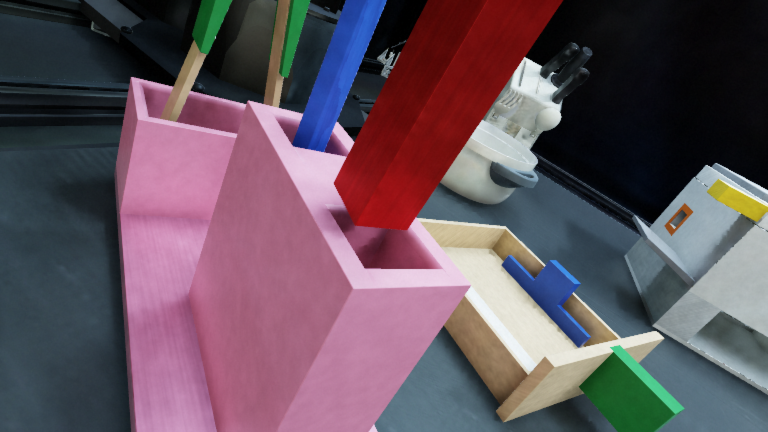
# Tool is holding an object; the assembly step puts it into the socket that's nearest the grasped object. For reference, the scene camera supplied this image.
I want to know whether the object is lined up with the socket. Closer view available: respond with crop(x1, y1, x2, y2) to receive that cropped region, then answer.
crop(200, 50, 510, 360)
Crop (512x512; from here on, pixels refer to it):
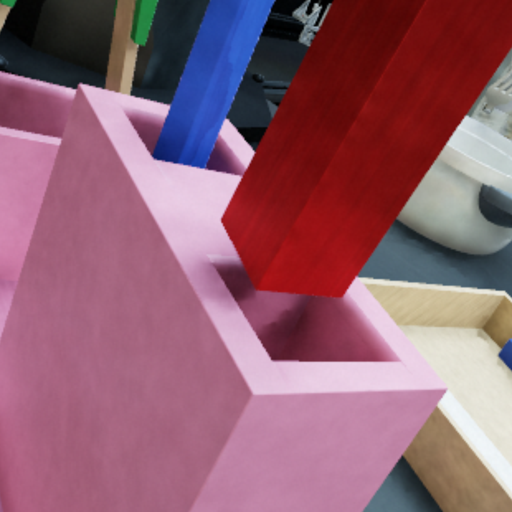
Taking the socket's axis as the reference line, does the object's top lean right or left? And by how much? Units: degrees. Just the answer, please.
Right, 4°
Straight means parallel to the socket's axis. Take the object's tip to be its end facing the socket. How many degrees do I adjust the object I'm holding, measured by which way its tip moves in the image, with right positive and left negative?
4°
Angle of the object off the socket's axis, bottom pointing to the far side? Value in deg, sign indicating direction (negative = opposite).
+4
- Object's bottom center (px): [280, 259]
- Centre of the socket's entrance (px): [303, 307]
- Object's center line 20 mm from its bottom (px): [348, 145]
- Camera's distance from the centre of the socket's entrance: 10.3 cm
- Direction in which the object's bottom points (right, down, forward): [-0.46, 0.73, 0.50]
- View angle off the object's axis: 60°
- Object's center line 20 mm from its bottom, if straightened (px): [342, 137]
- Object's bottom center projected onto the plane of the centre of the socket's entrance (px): [268, 284]
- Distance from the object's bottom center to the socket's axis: 6.3 mm
